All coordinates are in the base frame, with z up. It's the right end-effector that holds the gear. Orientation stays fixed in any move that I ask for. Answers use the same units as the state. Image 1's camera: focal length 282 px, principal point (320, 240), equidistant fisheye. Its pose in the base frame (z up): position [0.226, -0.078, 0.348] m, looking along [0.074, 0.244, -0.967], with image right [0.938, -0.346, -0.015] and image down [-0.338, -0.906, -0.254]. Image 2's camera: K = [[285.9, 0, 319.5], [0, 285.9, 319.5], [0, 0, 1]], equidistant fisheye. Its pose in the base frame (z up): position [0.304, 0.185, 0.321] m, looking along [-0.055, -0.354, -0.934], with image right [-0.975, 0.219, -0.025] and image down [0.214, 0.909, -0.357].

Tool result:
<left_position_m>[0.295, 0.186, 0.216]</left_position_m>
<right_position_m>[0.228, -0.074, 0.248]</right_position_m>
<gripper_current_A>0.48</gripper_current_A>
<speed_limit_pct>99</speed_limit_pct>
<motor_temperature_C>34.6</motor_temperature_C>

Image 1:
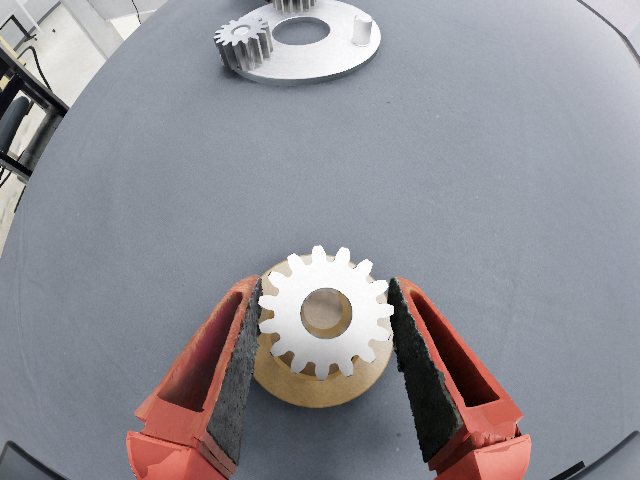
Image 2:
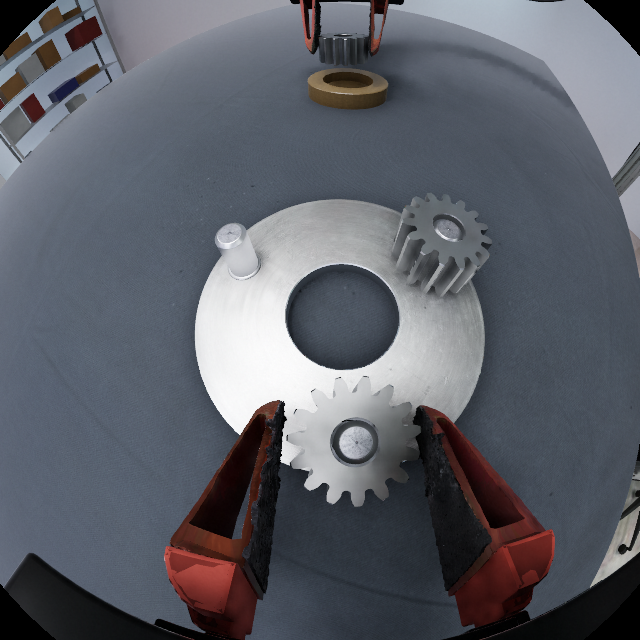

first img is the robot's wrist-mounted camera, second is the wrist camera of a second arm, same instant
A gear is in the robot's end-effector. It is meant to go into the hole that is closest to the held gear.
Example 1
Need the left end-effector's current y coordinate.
0.186 m
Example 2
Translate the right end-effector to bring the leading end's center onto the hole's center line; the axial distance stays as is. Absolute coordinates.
[0.221, -0.083, 0.248]
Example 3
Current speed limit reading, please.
99%
